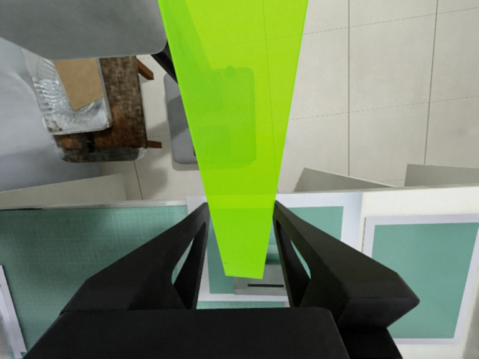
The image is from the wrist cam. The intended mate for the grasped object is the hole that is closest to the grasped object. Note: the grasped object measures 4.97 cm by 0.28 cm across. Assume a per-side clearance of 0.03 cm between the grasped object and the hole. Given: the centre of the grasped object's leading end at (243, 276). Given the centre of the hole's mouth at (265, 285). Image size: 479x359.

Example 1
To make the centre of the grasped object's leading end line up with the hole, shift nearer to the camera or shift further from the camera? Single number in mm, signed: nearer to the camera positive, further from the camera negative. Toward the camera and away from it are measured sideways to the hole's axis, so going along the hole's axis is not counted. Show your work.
Leading end at (243, 276), hole at (265, 285)
Gap along the axis ≈ 19.9 mm
Pushed straight in, it lands at (243, 281)
Its miss has a component of 0.3 px further from the camera
Scale that way ≈ 0.81 px/mm
Offset = 0.3 / 0.81 = 0.4 mm
Answer: 0.4
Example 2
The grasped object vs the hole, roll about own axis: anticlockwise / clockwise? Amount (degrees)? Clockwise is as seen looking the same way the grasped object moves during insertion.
Clockwise, 4°
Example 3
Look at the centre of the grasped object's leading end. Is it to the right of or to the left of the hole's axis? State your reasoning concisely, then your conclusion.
Leading end at (243, 276), hole at (265, 285)
Gap along the axis ≈ 19.9 mm
Pushed straight in, it lands at (243, 281)
Its miss has a component of 22.1 px to the left
Scale that way ≈ 0.72 px/mm
Offset = 22.1 / 0.72 = 30.7 mm
Answer: Left
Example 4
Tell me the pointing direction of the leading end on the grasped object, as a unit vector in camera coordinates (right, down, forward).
[0.03, 0.77, 0.63]
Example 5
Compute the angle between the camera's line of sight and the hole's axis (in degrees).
16°
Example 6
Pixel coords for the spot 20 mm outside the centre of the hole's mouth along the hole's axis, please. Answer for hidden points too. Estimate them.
(266, 280)
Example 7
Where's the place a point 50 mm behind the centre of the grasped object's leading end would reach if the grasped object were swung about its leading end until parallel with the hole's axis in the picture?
(242, 260)
